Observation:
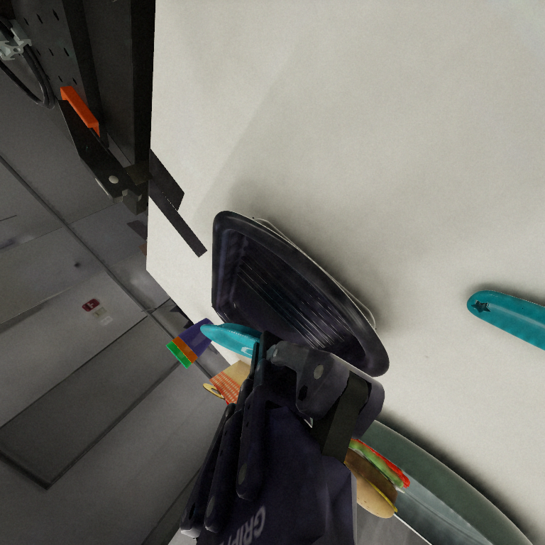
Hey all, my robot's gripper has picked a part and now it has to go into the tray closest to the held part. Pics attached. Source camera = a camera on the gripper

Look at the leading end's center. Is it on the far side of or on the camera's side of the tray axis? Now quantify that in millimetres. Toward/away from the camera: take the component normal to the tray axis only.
Can't tell exactly from this view: somewhere between 3.0 mm to the camera's side and 11.0 mm to the far side. I'd look again from closer, or from another side.
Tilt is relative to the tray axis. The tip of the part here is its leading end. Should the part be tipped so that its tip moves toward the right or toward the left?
Its tip should move toward the right.
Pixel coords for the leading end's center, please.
[251, 337]
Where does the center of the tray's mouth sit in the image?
[260, 326]
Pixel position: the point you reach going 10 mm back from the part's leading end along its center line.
[247, 347]
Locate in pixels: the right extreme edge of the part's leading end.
[281, 350]
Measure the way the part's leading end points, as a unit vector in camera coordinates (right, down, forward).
[0.32, -0.79, 0.52]
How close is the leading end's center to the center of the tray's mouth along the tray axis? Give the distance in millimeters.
14.7 mm
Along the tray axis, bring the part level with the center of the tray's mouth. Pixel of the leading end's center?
[261, 327]
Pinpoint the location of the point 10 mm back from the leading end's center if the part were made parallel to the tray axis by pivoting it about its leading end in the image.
[244, 345]
